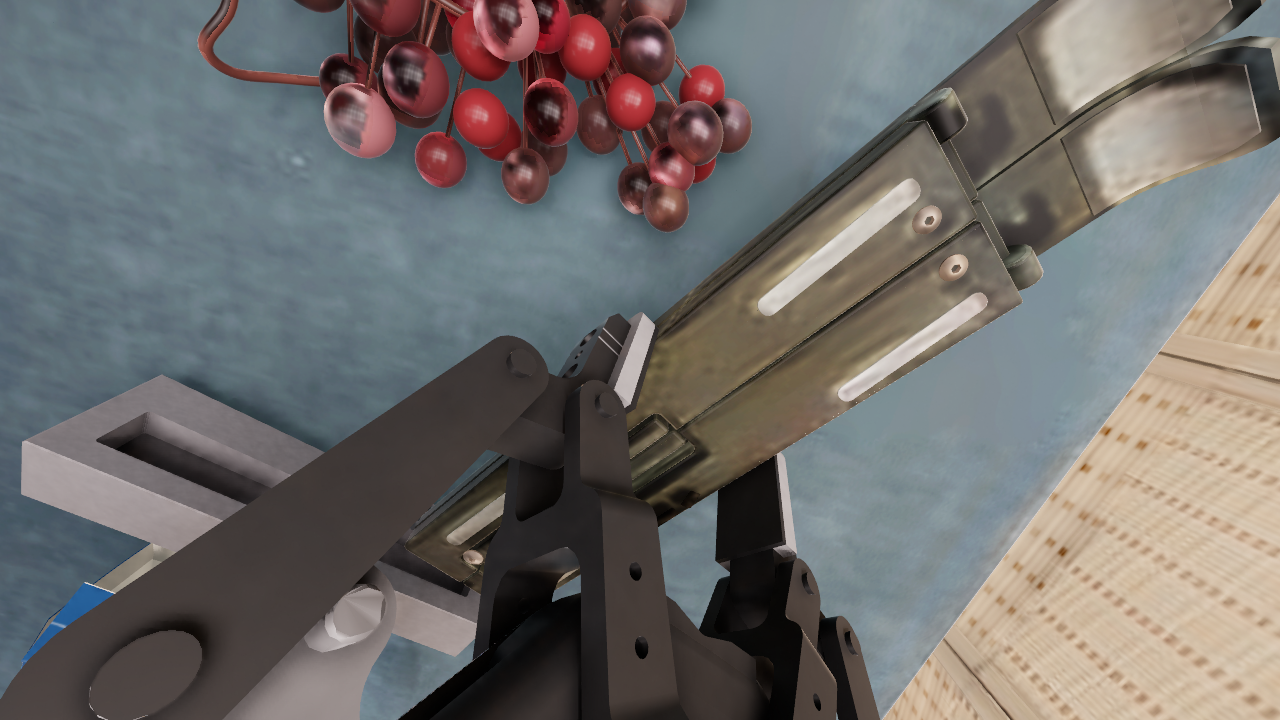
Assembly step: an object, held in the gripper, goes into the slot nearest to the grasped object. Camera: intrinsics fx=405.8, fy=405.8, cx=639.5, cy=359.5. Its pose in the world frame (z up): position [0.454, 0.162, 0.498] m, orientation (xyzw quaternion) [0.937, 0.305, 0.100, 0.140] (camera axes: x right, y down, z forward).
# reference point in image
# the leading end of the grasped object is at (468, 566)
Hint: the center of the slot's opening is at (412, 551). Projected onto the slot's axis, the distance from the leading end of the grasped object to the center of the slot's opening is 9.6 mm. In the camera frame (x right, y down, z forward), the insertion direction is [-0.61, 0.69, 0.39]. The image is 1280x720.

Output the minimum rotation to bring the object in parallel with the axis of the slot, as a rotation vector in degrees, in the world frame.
[1, -2, 10]
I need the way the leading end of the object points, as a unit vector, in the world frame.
[-0.17, -0.97, -0.19]
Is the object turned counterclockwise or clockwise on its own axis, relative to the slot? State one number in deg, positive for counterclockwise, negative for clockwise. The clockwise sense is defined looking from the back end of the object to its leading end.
-1
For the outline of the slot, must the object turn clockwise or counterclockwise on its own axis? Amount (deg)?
1 degree counterclockwise
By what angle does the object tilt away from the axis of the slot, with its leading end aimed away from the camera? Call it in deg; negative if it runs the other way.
-3
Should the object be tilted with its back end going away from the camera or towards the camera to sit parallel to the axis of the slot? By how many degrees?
3 degrees towards
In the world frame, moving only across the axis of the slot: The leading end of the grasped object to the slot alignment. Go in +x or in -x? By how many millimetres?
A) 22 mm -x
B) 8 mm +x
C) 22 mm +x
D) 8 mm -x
A
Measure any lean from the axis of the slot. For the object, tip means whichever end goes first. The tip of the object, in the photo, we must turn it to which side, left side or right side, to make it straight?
right
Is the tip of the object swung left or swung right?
It's swung left.
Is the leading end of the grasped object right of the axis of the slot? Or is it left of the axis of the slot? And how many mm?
22 mm right
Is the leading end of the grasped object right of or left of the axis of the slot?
Right
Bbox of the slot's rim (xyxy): [331, 505, 481, 597]
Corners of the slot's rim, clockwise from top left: (358, 505), (481, 561), (466, 597), (331, 540)
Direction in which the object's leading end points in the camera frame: [-0.74, 0.59, 0.33]
